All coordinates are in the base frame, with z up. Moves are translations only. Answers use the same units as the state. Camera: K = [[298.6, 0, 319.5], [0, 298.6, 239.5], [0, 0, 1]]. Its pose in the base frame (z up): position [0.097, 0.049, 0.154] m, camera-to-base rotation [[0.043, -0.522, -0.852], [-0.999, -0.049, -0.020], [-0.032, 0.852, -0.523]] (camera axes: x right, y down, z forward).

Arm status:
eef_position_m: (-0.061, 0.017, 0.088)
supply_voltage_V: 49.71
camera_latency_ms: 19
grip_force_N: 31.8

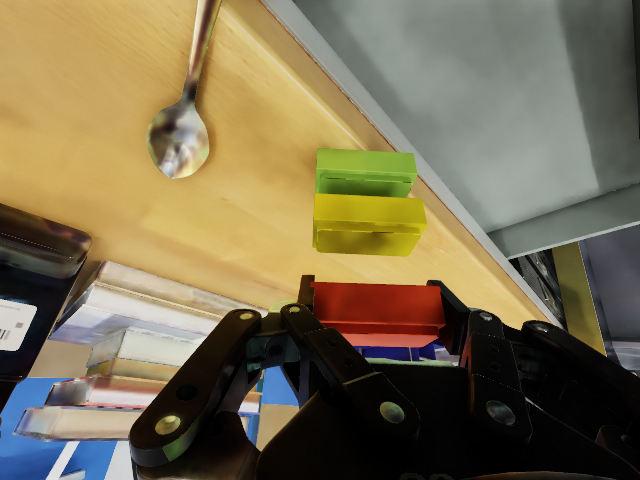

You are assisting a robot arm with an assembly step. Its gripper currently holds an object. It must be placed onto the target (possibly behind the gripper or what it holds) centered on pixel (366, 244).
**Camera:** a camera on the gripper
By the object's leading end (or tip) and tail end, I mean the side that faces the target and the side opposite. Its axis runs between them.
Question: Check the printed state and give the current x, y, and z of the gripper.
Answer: (-0.061, 0.017, 0.088)

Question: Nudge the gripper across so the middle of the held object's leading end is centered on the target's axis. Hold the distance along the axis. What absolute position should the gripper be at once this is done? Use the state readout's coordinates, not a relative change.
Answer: (-0.061, 0.017, 0.088)
